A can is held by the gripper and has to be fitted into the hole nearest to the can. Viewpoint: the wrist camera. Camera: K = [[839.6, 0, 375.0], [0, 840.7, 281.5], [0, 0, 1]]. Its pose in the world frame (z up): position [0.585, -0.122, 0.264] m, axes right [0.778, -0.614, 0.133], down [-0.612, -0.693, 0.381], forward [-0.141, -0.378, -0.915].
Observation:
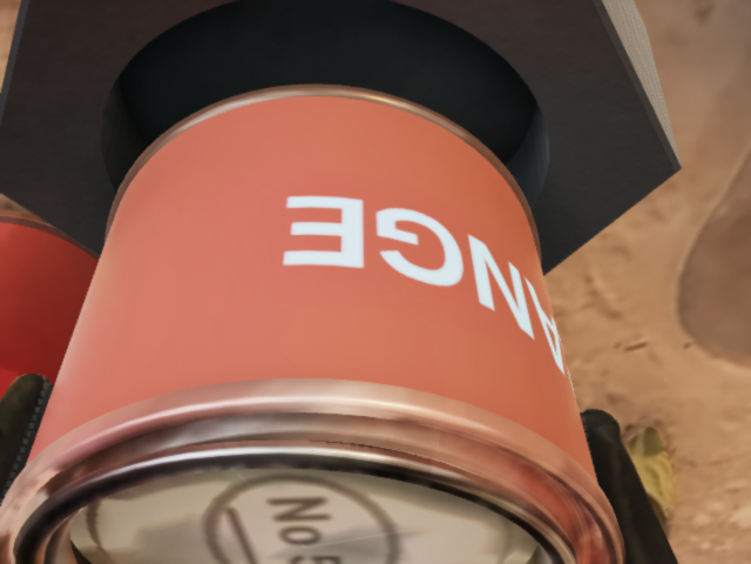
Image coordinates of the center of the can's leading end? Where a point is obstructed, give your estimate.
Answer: (325, 278)
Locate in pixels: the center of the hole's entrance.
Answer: (327, 177)
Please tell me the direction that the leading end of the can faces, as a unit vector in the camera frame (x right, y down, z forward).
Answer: [0.00, -0.66, 0.75]
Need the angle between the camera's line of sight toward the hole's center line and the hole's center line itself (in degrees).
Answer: 50.0°
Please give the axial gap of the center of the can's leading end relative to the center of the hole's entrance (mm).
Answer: 19.7 mm
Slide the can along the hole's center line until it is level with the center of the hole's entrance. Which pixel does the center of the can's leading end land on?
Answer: (328, 195)
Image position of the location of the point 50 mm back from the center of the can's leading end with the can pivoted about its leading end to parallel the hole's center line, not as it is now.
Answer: (313, 549)
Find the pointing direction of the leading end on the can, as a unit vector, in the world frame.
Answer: [0.30, 0.18, -0.94]
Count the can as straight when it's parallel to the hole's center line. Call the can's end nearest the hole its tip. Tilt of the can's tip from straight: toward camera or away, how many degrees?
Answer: Away, 15.4°
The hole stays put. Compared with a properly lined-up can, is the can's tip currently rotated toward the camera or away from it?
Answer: The tip is rotated 15.4° away from the camera.
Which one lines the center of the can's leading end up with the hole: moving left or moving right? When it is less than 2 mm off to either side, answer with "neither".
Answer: neither
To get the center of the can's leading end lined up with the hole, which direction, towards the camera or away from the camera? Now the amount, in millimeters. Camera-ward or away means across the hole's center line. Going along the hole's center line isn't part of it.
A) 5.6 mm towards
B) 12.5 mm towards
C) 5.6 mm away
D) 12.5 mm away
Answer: A
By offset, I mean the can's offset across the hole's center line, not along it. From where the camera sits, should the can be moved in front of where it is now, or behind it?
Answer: in front
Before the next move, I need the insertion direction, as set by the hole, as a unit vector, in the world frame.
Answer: [0.44, 0.37, -0.82]
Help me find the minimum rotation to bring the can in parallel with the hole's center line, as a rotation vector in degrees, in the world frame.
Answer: [12, -10, 2]
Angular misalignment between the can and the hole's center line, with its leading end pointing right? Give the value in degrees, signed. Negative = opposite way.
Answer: 0.8
